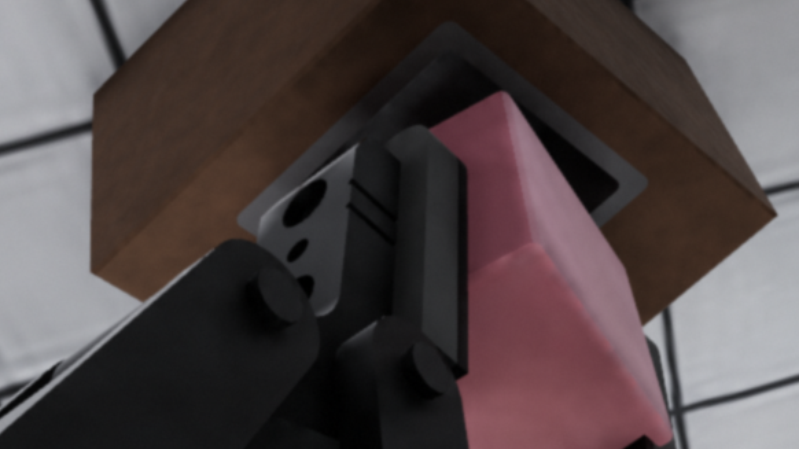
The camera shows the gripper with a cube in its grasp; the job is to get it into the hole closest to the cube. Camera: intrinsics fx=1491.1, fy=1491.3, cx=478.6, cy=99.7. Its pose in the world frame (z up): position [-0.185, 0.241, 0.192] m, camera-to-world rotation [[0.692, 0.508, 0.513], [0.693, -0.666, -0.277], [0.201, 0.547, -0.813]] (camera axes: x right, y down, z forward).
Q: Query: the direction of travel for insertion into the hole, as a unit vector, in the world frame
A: [0.00, 0.00, -1.00]
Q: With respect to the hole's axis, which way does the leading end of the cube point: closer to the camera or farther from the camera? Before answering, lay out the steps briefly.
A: If it were straight, the cube would be seen about 40° from end-on
It's seen about 35° from end-on
Its rear end leans 40 - 35 = 5° closer to the camera, so its leading end points farther from the camera
Answer: farther
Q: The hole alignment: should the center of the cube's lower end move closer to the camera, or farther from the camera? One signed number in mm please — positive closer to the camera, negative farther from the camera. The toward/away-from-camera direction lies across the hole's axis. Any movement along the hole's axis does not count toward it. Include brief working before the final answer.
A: Leading end at (459, 238), hole at (447, 201)
Gap along the axis ≈ 5.0 mm
Pushed straight in, it lands at (451, 214)
Its miss has a component of 13.8 px farther from the camera
Scale that way ≈ 5.99 px/mm
Offset = 13.8 / 5.99 = 2.3 mm
Answer: 2.3
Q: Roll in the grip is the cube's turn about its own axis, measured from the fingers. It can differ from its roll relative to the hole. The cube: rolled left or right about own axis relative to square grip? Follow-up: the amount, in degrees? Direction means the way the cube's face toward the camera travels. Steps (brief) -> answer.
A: Across its leading end, its midline runs from (352, 294) to (568, 180)
Square in the fingers, that would run from (366, 308) to (555, 165)
So it's rolled about 10° right
Answer: right, 10°
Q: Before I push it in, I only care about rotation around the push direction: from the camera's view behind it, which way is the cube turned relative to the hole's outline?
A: Clockwise
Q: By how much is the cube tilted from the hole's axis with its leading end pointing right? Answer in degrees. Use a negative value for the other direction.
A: 5
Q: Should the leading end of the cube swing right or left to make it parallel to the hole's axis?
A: left
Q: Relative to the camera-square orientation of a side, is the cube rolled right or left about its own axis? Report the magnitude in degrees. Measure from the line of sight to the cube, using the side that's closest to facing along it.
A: left, 24°
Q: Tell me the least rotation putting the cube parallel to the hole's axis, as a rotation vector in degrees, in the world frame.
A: [-2, 8, 0]
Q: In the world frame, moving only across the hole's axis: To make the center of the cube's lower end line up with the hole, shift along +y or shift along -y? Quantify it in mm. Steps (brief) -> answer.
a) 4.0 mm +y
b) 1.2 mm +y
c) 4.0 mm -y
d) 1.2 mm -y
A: Move right ≈ 0.0 mm, along [0.53, 0.85, 0.00]
Move farther from the camera ≈ -2.3 mm, along [0.85, -0.53, 0.00]
y: 0.0 × 0.85 + -2.3 × -0.53 = 1.2 mm
Answer: b
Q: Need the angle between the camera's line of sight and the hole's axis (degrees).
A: 39°
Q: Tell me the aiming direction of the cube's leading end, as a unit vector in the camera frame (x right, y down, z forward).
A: [-0.09, -0.49, 0.87]
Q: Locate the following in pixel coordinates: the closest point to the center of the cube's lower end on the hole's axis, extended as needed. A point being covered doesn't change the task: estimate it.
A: (455, 225)
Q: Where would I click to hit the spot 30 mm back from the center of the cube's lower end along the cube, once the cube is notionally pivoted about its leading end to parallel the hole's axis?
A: (510, 406)
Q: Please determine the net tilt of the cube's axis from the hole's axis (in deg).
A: 8°
